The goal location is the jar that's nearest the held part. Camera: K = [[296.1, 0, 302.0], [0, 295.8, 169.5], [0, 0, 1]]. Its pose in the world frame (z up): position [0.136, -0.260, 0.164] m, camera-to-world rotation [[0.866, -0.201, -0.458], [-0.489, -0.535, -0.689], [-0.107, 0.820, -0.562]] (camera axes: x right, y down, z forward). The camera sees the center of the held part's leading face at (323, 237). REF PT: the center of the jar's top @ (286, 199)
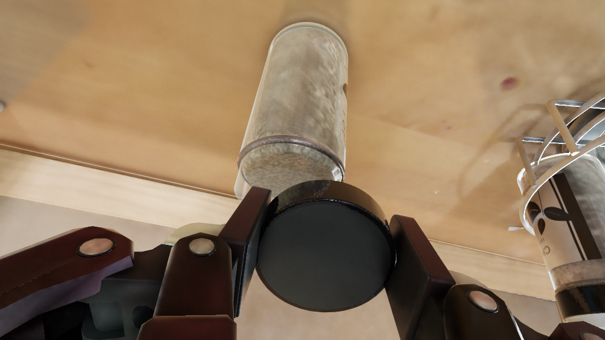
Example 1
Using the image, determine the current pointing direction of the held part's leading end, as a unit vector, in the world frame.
[-0.28, -0.45, -0.85]
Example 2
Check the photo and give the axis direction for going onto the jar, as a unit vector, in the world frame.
[0.00, 0.00, -1.00]
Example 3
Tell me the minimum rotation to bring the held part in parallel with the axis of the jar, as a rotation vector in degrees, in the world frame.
[27, -17, 0]
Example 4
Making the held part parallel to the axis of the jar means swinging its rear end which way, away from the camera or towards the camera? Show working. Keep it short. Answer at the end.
If it were straight, the held part would be seen about 68° from end-on
It's seen about 36° from end-on
Its rear end leans 68 - 36 = 32° towards the camera, so its leading end points away from the camera
=> away
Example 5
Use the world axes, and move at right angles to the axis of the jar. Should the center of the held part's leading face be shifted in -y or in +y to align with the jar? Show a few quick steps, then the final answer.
Move right ≈ -14.7 mm, along [0.85, -0.53, 0.00]
Move away from the camera ≈ 1.5 mm, along [-0.53, -0.85, 0.00]
y: -14.7 × -0.53 + 1.5 × -0.85 = 6.5 mm
=> +y
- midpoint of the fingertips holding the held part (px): (326, 222)
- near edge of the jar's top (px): (286, 169)
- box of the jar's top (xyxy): [233, 168, 340, 221]
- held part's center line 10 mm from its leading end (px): (323, 256)
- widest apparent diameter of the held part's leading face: 129 px
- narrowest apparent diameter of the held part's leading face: 106 px
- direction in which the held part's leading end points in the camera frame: [0.06, -0.40, 0.91]
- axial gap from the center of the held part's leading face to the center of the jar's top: 14.0 mm
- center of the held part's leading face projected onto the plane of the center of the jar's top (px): (325, 201)
